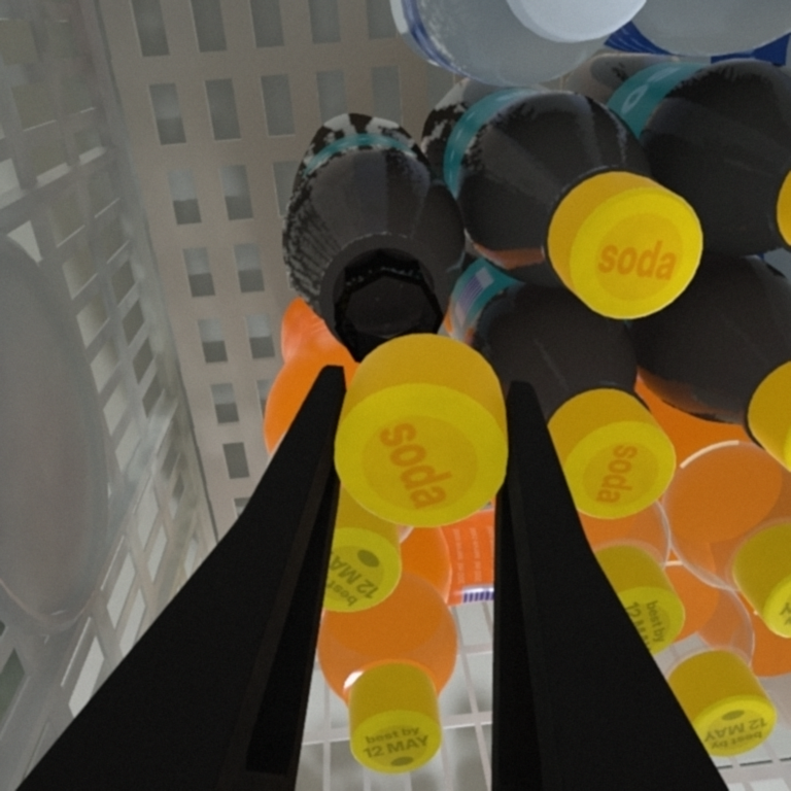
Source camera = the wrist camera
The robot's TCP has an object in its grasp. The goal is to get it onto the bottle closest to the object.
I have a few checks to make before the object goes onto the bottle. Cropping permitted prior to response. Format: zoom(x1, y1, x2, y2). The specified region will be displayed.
zoom(290, 190, 580, 480)
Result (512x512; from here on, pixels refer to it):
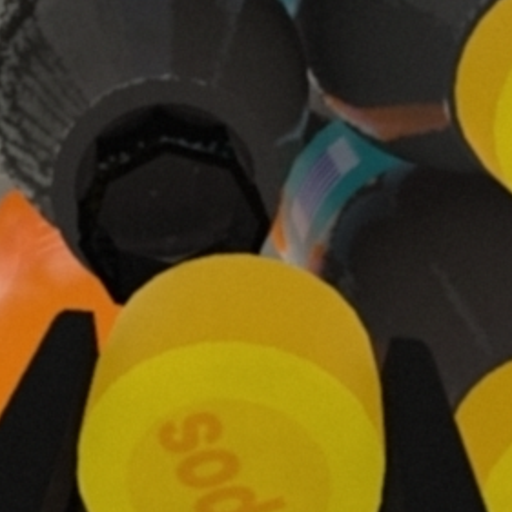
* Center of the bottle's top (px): [174, 234]
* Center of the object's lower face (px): [237, 377]
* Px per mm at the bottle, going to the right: 8.4

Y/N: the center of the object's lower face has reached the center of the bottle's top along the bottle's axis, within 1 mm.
No
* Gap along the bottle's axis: 28.3 mm
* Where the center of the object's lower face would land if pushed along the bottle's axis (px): [211, 270]

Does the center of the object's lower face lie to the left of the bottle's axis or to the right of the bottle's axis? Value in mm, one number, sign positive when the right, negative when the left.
3.4

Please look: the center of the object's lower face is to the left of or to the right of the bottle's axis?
Right

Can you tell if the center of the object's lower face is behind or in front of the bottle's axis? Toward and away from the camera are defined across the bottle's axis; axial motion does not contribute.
Behind

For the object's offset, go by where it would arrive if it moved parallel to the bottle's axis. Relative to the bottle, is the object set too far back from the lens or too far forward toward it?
Too far back from the lens, 5.6 mm.

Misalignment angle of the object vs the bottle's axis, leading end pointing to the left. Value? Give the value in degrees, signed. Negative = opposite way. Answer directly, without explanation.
-9

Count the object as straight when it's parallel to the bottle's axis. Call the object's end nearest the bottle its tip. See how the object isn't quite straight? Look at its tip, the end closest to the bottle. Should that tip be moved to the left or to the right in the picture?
Left
